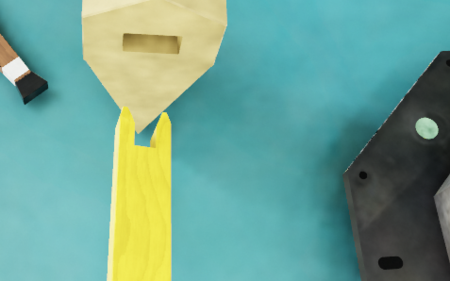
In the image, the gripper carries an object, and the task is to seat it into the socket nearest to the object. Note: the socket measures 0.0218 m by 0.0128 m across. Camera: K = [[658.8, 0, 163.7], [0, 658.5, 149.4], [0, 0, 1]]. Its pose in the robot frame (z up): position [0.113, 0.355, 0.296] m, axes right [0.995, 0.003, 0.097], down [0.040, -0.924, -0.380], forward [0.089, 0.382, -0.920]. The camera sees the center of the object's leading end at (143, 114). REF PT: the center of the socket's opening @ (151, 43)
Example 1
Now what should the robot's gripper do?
Swing the object's tail end 11° to the far side, pivoting on its leading end. Roll it 8° counterclockwise, as seen from its tail end. Move the object 3 mm right and 2 mm to the far side. Then slide it straight in.

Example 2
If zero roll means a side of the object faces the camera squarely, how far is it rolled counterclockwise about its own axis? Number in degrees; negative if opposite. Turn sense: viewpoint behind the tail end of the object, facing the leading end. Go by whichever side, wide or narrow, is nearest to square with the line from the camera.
-12

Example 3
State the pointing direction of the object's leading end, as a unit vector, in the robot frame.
[0.02, 0.98, -0.19]

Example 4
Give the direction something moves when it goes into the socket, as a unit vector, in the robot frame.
[0.00, 1.00, 0.00]

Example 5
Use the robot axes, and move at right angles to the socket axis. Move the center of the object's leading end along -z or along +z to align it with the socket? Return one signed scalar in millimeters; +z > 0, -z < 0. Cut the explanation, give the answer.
-2

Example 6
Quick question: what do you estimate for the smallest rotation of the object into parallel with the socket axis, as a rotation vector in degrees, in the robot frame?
[11, 0, 1]

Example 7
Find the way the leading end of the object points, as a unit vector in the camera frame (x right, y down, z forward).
[0.00, -0.84, 0.55]

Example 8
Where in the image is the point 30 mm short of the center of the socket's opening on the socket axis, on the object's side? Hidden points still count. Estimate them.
(150, 116)

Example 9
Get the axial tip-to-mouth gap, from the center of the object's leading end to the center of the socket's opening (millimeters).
30 mm

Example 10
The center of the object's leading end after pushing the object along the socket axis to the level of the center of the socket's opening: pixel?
(144, 40)
